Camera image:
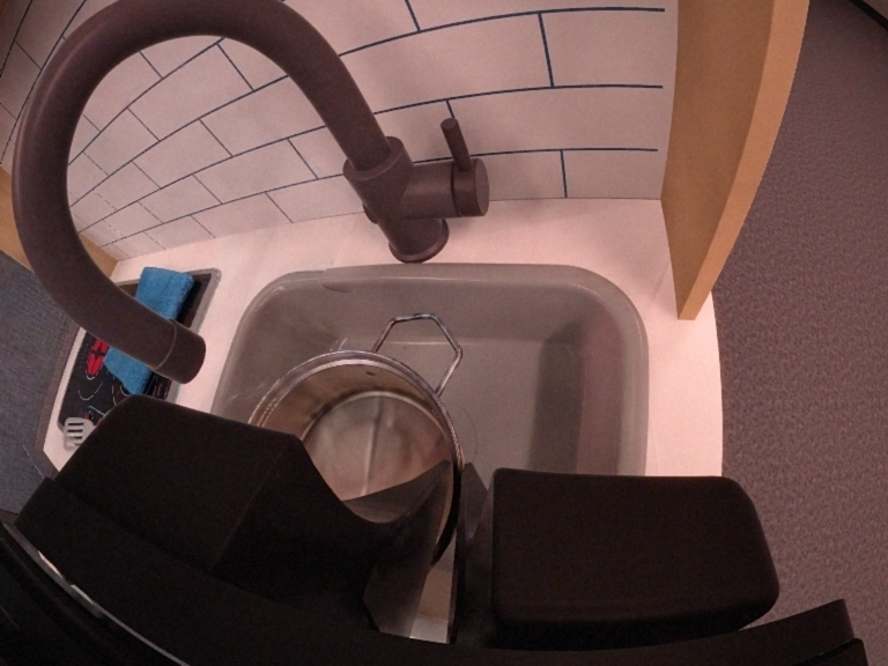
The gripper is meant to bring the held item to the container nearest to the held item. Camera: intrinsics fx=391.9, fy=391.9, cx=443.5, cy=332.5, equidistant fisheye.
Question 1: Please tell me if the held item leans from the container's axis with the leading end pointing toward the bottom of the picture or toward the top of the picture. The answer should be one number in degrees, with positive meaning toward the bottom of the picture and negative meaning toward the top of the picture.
0
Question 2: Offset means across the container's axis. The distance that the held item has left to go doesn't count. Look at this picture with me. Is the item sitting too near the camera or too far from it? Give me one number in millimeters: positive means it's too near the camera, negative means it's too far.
+13 mm
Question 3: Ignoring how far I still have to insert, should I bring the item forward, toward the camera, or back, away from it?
I should bring it back.
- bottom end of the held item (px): x=369, y=484
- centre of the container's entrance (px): x=370, y=426
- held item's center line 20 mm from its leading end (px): x=345, y=479
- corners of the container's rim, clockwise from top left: x=261, y=282, x=624, y=276, x=590, y=651, x=191, y=520
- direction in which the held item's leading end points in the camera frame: [0.30, 0.42, 0.85]
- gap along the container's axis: 8 mm
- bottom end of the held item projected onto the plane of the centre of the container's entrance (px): x=378, y=486
